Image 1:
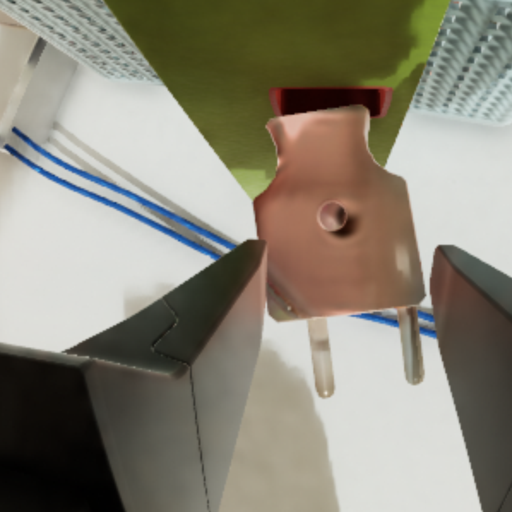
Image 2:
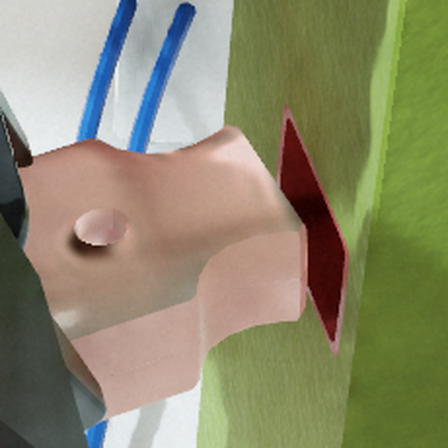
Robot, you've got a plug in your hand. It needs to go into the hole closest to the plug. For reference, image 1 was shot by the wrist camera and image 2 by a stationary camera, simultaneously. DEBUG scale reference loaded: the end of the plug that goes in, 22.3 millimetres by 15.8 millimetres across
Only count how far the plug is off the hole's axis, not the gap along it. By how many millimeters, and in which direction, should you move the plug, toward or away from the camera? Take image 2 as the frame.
1.7 mm toward the camera

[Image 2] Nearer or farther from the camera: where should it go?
nearer

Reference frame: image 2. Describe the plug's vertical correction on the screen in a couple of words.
Move it down

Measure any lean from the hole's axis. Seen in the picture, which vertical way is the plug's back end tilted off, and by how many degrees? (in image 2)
Down, 5°

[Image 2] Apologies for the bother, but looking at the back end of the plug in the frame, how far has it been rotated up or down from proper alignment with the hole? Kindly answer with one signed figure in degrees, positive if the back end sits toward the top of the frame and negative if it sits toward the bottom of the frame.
-5°

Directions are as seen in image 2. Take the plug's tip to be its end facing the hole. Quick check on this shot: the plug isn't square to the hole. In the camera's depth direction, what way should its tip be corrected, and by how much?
Toward the camera, 5°

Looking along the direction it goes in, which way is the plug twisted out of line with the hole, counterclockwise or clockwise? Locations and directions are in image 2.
It's twisted 6° counterclockwise out of line.

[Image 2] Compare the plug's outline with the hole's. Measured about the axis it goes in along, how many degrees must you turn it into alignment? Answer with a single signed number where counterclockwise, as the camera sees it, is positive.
-6 degrees

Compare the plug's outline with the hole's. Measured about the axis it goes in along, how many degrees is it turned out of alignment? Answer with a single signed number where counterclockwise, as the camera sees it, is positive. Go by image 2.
+6 degrees

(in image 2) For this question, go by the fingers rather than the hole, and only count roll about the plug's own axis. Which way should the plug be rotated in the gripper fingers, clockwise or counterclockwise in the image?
Clockwise

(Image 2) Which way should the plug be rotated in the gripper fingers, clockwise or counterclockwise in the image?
Clockwise
